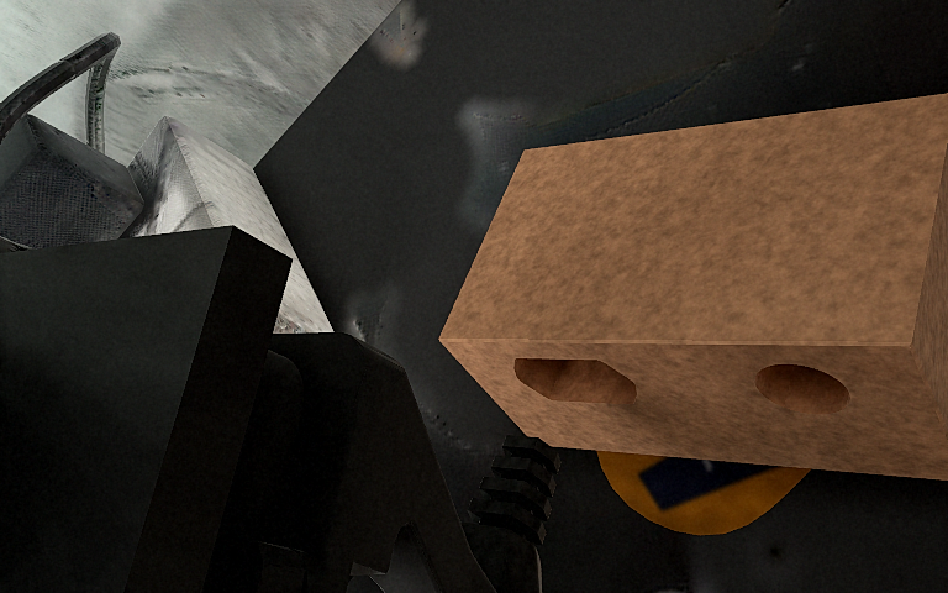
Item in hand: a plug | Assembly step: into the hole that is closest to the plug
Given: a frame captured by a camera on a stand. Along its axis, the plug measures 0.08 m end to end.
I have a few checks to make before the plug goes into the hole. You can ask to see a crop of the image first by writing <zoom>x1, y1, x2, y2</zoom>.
<zoom>410, 263, 740, 593</zoom>
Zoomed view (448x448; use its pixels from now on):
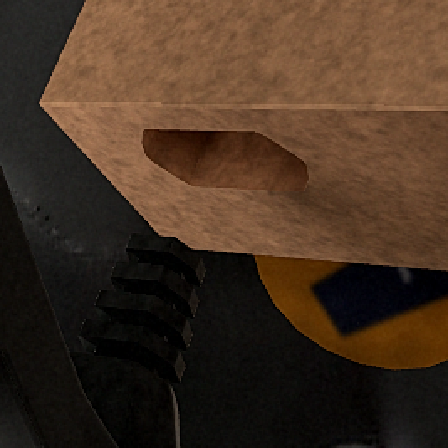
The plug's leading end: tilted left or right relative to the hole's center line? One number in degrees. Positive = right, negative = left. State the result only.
0
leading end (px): (168, 252)
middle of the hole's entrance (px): (223, 160)
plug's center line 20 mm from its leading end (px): (117, 389)
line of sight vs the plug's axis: 67°
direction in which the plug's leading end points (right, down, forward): [0.35, -0.80, 0.49]
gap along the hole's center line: 15.8 mm
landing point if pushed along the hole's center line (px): (205, 154)
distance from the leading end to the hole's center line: 2.6 mm
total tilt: 1°
